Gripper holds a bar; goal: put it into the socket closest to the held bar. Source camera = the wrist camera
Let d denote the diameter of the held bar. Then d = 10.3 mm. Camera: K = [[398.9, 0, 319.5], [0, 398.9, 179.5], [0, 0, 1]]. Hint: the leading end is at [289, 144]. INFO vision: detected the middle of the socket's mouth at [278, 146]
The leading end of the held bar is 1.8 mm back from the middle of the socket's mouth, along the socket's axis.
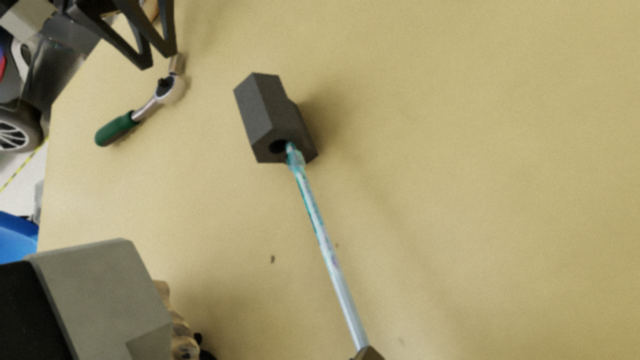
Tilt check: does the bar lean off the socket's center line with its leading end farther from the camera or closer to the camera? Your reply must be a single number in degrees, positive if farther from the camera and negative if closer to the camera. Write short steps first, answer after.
If it were straight, the bar would be seen about 52° from end-on
It's seen about 46° from end-on
Its back end leans 52 - 46 = 6° closer to the camera, so its leading end points farther from the camera
Final answer: +6
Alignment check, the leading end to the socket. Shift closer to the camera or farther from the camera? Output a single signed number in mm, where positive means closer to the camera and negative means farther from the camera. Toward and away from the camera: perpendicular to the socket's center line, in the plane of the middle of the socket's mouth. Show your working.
Leading end at [289, 144], socket at [278, 146]
Gap along the axis ≈ 1.8 mm
Pushed straight in, it lands at [288, 142]
Its miss has a component of 0.3 px closer to the camera
Scale that way ≈ 1.04 px/mm
Offset = 0.3 / 1.04 = 0.3 mm
Final answer: -0.3
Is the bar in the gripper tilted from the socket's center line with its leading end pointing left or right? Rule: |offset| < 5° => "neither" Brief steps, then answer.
Leading end at [289, 144]
50 mm back along its center line: [312, 209]
If it were straight, that would be at [315, 213]
The difference has a component of 1.3 px left
At about 1.88 px/mm, that's 1.3 / 1.88 = 0.7 mm
Its back end leans asin(0.7 / 50) = 1° that way, so its leading end points right
Final answer: neither
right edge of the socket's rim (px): [288, 142]
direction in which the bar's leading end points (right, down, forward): [-0.30, -0.73, 0.61]
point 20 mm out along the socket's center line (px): [288, 172]
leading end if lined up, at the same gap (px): [279, 148]
